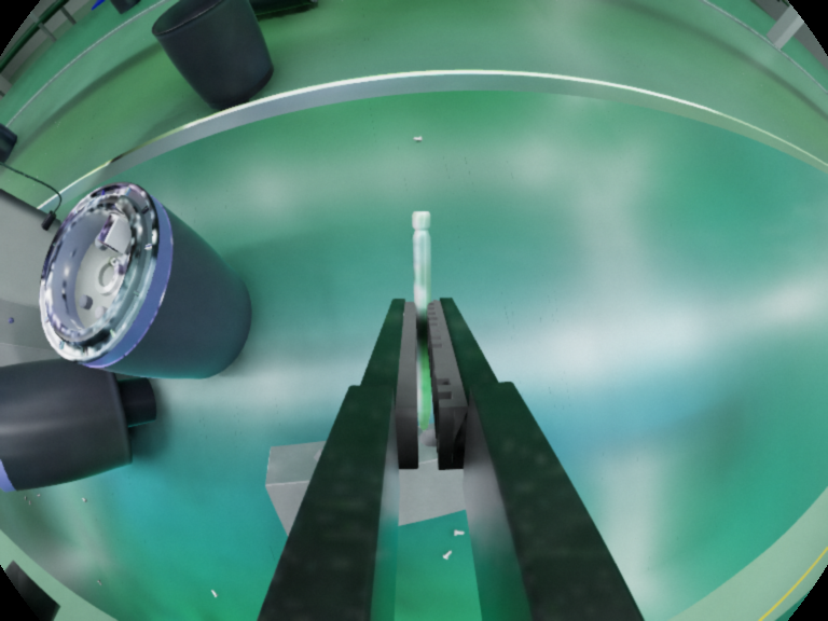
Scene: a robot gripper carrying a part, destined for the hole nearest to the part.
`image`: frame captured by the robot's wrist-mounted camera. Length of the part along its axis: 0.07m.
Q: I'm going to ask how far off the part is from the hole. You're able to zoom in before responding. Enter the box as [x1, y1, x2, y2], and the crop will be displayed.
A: [370, 380, 480, 490]
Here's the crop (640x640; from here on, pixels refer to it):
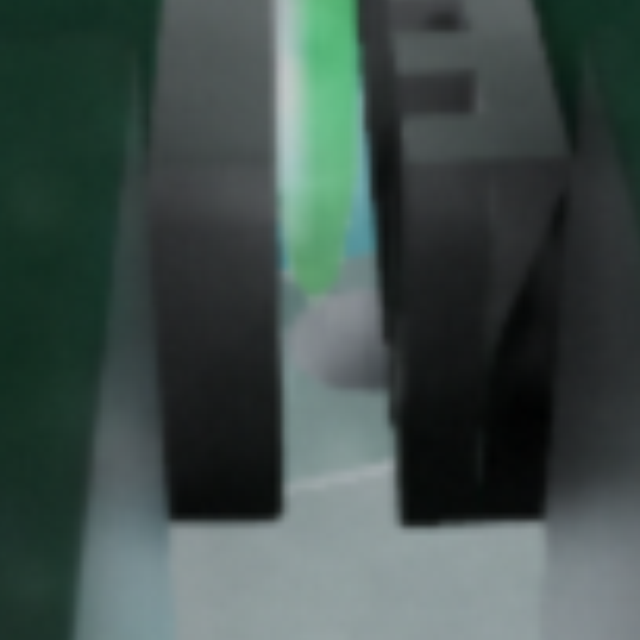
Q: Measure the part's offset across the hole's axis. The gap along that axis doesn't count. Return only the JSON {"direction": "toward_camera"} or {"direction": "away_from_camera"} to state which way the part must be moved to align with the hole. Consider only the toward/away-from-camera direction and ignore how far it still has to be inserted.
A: {"direction": "toward_camera"}
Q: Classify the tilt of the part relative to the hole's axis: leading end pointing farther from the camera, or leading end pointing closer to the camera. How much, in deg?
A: 0 degrees
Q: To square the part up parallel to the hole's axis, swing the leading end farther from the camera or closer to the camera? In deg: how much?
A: 0 degrees
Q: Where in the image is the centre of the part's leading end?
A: (315, 311)
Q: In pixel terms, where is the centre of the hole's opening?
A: (369, 339)
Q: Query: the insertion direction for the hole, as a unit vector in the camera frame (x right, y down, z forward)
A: [0.04, 0.96, 0.29]
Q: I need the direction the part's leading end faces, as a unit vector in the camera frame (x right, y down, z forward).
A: [0.02, 0.96, 0.29]
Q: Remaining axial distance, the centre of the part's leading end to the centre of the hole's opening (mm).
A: 1 mm
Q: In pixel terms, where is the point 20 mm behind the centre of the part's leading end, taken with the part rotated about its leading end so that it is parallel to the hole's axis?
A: (305, 10)
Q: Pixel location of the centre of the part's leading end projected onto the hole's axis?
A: (369, 326)
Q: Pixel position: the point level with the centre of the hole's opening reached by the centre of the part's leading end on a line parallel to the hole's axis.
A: (316, 323)
